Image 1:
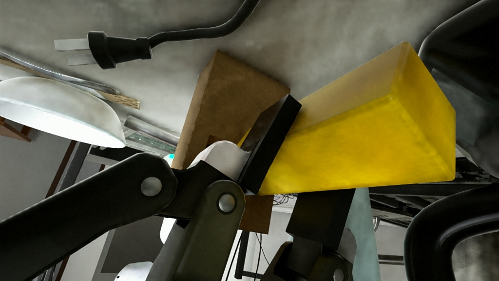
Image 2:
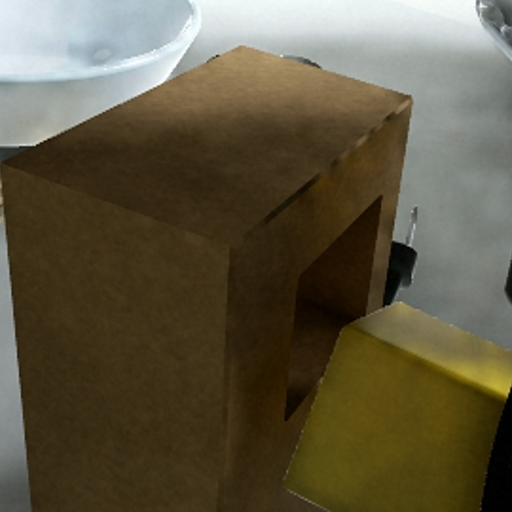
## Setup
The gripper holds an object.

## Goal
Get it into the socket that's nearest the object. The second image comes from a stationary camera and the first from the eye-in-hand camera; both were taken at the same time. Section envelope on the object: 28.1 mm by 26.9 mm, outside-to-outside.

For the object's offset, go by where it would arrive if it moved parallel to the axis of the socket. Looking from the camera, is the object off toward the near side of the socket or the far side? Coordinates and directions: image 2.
Near side
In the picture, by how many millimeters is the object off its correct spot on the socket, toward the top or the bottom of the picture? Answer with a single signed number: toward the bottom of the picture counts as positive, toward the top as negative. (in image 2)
+12.2 mm
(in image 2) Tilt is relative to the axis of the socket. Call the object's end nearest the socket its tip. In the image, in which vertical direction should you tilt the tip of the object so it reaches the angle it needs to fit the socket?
Down
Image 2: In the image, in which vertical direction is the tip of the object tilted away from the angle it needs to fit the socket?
Up
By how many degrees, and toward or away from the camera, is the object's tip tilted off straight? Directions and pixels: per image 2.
2 degrees, toward the camera.
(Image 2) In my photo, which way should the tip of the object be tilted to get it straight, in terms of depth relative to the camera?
Away from the camera
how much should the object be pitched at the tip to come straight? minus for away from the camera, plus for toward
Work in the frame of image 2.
-2°
